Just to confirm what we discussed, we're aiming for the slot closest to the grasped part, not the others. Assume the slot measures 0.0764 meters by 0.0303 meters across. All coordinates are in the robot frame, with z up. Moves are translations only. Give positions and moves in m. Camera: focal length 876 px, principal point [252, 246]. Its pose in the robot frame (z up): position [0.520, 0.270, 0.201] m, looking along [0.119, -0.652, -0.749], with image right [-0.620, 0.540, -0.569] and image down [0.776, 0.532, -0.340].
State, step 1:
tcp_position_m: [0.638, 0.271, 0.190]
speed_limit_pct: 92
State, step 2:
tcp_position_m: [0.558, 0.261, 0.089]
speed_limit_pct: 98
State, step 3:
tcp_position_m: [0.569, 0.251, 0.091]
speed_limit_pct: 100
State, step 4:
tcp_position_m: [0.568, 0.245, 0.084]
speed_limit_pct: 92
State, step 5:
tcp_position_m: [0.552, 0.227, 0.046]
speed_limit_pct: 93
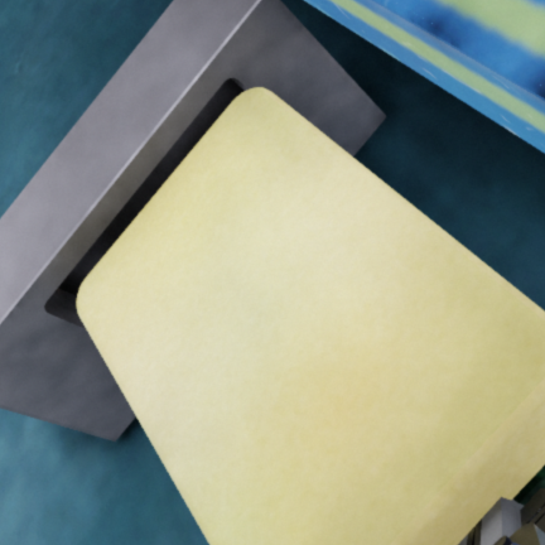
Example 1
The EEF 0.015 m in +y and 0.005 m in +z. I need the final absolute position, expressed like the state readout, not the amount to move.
[0.552, 0.242, 0.051]

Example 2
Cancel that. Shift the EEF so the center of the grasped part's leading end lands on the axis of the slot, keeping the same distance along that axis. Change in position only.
[0.005, 0.000, 0.001]
